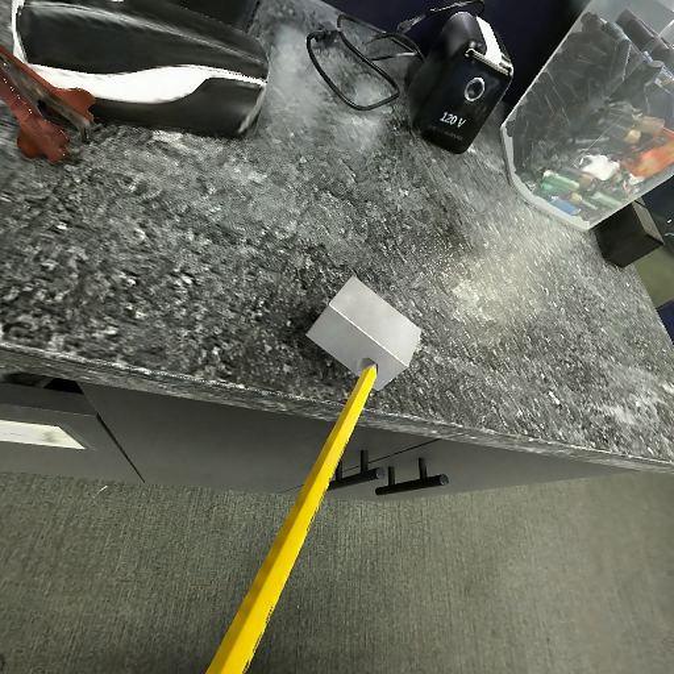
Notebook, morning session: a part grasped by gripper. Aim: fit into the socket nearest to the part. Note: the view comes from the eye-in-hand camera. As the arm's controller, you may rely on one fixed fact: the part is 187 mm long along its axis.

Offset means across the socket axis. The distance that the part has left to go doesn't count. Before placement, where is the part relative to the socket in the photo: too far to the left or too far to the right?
It's too far to the right.
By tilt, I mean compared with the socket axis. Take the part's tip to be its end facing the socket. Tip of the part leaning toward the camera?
No
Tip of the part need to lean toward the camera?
Yes
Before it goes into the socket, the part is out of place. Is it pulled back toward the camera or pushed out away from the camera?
Pulled back
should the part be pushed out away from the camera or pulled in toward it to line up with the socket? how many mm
pushed out away from the camera, 6.4 mm
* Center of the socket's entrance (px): [367, 366]
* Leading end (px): [374, 363]
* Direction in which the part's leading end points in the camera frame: [0.32, -0.41, 0.85]
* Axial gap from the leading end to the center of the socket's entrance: 2.0 mm
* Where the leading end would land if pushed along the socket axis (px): [375, 361]
